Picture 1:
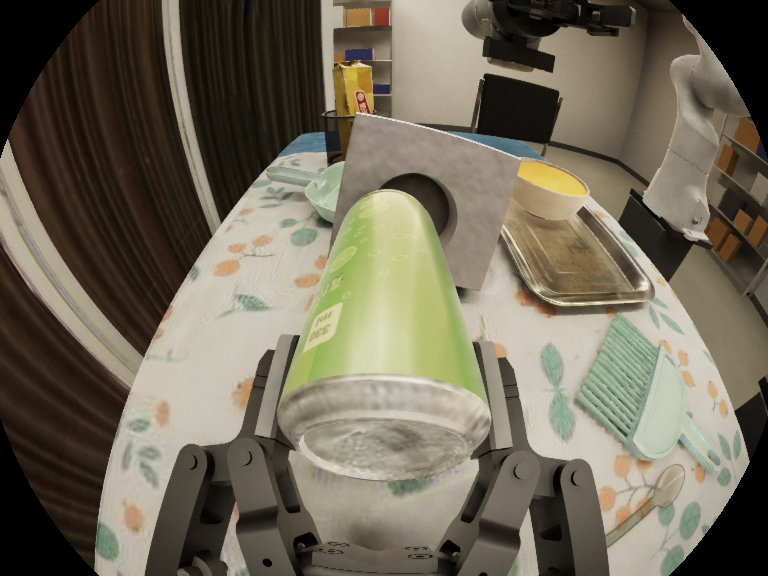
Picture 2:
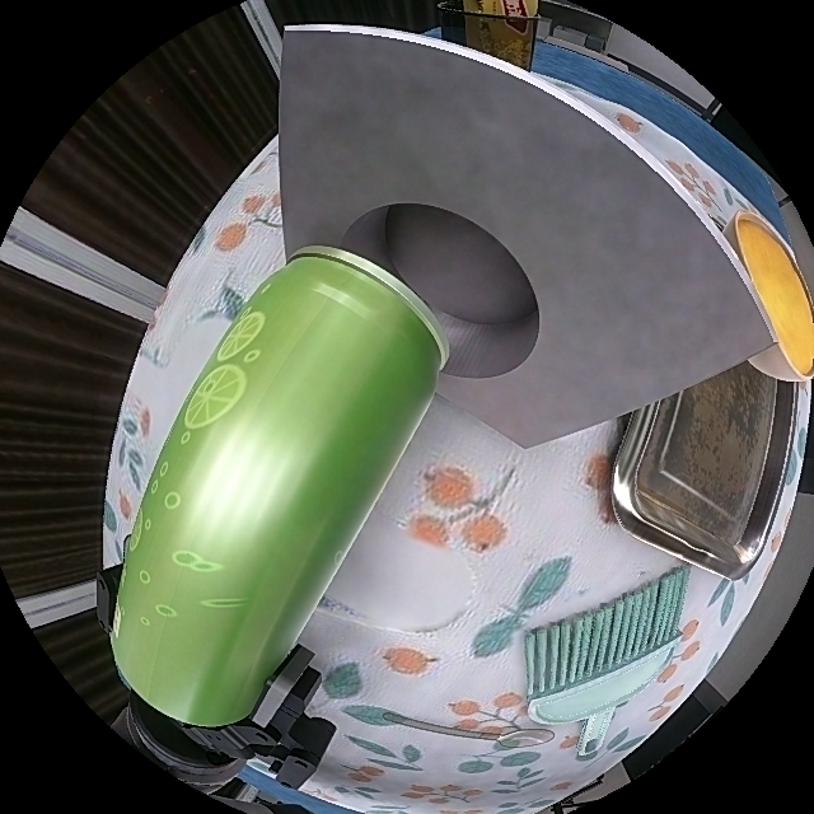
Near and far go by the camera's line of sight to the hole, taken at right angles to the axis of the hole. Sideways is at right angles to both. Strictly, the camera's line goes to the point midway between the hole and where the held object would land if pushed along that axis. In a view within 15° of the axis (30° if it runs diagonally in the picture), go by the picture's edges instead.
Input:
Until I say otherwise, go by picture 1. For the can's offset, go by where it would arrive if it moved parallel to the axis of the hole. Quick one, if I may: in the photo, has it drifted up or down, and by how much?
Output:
Down, 7.5 mm
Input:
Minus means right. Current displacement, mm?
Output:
17.2 mm
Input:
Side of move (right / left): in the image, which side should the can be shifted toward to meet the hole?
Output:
Right
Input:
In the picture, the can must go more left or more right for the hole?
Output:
More right
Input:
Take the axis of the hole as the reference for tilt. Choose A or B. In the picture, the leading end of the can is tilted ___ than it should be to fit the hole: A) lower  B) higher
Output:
B
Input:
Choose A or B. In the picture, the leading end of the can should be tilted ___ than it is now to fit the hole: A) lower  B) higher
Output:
A
